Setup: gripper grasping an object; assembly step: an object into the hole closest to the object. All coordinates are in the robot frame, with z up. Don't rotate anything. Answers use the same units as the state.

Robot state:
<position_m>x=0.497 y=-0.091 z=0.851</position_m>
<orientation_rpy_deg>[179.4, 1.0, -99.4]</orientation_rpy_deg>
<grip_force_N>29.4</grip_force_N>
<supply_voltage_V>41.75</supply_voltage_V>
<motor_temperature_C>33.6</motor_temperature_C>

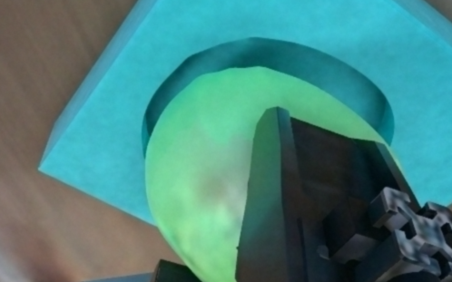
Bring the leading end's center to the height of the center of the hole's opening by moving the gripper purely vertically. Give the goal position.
x=0.497 y=-0.091 z=0.837
